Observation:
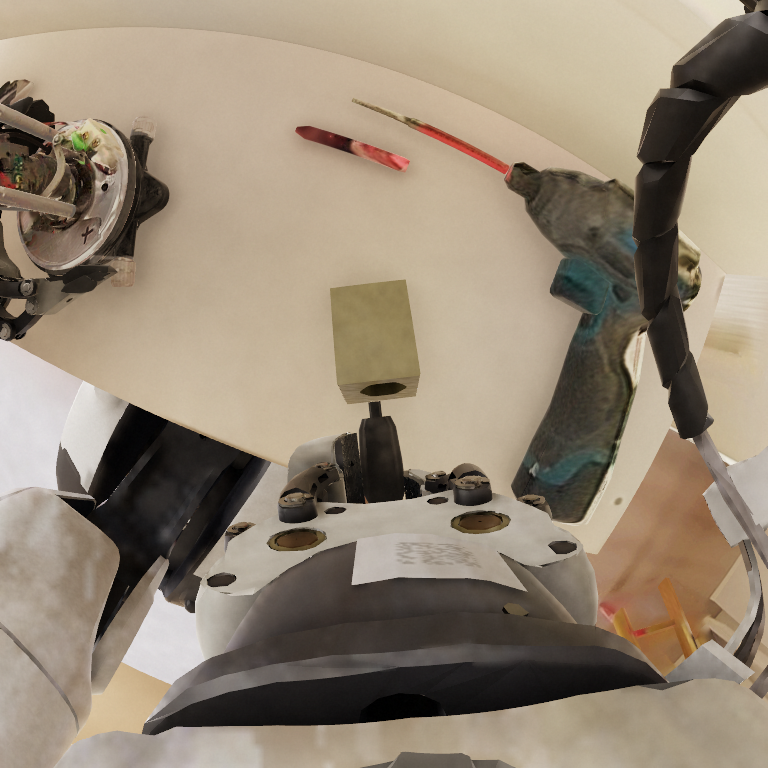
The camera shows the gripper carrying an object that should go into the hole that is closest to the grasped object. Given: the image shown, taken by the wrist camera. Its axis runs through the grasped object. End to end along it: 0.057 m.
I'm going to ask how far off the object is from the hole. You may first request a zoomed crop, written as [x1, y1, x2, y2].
[300, 360, 470, 530]
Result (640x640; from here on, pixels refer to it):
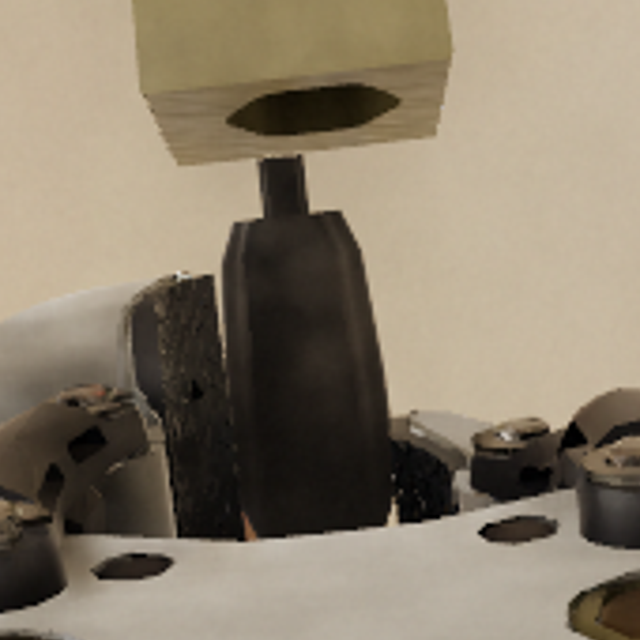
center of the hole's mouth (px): (313, 111)
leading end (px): (279, 157)
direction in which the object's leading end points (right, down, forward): [-0.11, -0.99, 0.08]
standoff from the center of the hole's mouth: 4.7 mm
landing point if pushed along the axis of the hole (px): (275, 119)

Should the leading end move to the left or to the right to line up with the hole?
right

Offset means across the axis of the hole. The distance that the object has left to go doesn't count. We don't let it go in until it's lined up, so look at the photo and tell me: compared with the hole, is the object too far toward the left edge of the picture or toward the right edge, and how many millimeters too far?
Toward the left edge, 4.6 mm

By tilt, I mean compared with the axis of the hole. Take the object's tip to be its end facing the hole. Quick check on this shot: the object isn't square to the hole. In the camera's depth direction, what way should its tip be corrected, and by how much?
Away from the camera, 12°

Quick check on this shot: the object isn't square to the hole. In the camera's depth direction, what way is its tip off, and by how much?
Toward the camera, 12°
